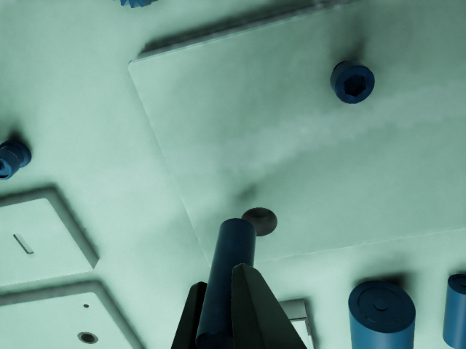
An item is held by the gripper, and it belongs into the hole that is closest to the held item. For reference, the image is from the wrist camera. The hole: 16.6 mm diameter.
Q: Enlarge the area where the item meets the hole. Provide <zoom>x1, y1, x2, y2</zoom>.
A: <zoom>70, 89, 330, 349</zoom>
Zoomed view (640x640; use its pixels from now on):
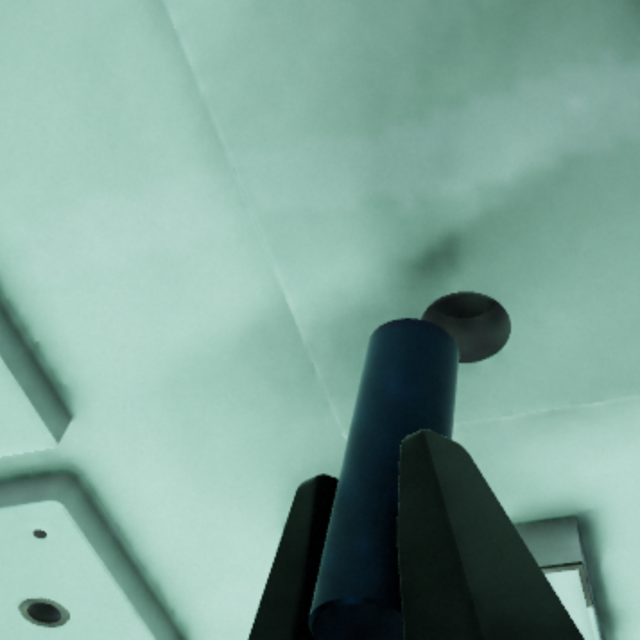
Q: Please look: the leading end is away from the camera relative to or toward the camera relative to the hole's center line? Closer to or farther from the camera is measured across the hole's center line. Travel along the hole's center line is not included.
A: toward
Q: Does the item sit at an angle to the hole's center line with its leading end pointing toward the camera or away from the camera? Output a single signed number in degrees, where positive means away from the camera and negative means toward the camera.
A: -5
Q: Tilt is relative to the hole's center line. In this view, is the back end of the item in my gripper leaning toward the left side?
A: Yes
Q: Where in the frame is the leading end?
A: [413, 350]
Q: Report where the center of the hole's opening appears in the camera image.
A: [465, 328]
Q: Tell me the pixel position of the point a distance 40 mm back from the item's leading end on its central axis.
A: [380, 567]
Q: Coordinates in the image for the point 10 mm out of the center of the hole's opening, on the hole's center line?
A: [466, 364]
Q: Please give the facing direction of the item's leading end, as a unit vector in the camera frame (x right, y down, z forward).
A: [0.12, -0.58, 0.81]
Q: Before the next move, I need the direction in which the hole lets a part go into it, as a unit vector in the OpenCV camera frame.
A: [0.04, -0.51, 0.86]
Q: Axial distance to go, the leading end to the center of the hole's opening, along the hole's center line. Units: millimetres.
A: 12.6 mm
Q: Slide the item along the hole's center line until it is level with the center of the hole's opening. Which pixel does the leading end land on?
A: [415, 305]
